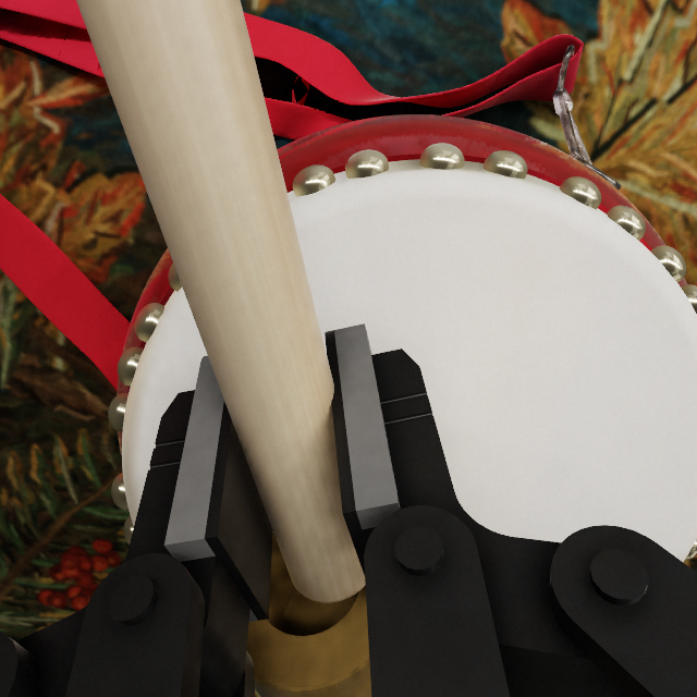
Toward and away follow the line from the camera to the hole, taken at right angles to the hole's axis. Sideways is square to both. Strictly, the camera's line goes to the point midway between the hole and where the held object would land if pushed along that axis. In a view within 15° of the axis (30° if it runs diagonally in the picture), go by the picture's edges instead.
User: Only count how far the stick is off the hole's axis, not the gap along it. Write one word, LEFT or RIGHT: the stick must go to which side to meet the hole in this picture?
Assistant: LEFT
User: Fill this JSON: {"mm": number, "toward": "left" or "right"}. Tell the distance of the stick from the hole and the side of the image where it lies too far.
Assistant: {"mm": 4.9, "toward": "right"}
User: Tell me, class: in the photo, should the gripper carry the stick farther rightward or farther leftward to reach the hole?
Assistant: It should carry it farther leftward.
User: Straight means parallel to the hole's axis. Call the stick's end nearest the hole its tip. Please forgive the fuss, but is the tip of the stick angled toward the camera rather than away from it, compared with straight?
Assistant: Yes
